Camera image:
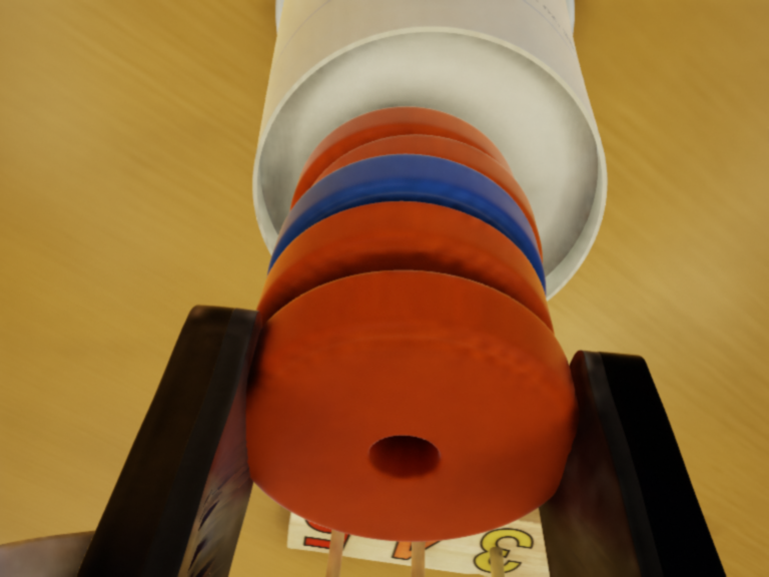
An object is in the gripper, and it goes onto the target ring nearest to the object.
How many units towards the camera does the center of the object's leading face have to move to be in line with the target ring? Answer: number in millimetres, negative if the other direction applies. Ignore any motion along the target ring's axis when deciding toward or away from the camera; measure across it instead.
-0.2
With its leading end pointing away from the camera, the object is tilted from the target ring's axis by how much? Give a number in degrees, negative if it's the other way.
-4
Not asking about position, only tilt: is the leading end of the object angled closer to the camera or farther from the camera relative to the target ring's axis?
closer
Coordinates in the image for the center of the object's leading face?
[405, 387]
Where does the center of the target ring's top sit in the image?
[401, 372]
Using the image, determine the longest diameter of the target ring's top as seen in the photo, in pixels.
308 px
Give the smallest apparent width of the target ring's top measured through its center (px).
225 px
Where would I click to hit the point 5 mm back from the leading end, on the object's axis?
[404, 421]
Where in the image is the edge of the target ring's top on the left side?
[248, 367]
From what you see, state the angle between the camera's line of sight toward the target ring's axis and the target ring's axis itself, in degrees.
44°
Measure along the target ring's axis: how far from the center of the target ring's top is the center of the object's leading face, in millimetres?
2.8 mm
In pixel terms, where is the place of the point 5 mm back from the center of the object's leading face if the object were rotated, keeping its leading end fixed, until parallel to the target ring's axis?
[405, 419]
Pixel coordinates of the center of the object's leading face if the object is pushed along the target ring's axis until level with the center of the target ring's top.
[406, 370]
